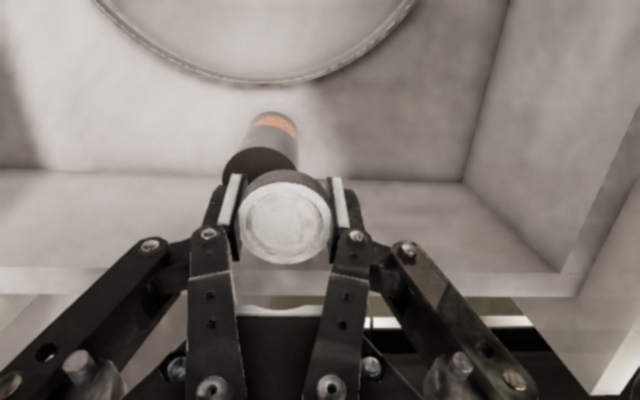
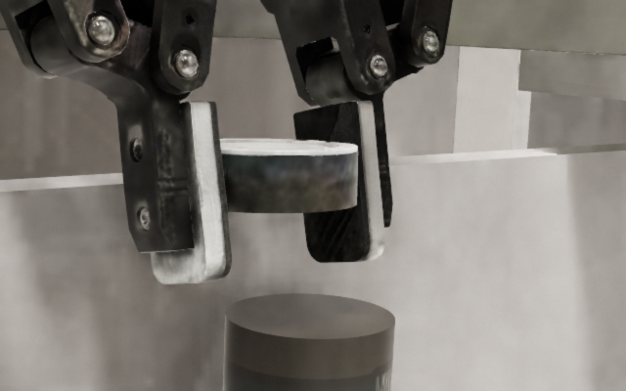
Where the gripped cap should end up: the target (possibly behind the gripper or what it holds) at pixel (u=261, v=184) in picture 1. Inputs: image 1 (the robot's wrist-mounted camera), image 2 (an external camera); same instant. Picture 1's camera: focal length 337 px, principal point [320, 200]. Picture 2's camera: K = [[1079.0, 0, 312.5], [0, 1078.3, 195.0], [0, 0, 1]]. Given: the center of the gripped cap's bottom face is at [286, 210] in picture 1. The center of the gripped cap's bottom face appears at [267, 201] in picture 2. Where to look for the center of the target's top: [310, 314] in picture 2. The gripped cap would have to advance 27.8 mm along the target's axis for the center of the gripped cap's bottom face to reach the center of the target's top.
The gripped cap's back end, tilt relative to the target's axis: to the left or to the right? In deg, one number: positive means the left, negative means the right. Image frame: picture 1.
0
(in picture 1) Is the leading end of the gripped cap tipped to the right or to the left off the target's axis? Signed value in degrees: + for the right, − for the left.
0
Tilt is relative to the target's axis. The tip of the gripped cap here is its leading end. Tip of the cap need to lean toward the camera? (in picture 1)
No
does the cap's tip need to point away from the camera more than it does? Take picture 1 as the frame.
yes
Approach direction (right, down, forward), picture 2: [-0.04, 0.99, 0.15]
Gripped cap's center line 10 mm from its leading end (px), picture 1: [285, 222]
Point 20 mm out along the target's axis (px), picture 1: [257, 201]
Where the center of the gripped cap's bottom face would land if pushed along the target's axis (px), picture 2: [262, 322]
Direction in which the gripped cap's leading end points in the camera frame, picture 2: [-0.02, 0.99, 0.11]
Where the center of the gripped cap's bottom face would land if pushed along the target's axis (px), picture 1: [287, 185]
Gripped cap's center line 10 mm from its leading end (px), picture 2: [267, 157]
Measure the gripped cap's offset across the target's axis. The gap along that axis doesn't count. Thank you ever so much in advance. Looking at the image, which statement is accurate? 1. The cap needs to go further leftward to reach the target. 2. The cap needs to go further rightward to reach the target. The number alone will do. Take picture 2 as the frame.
2
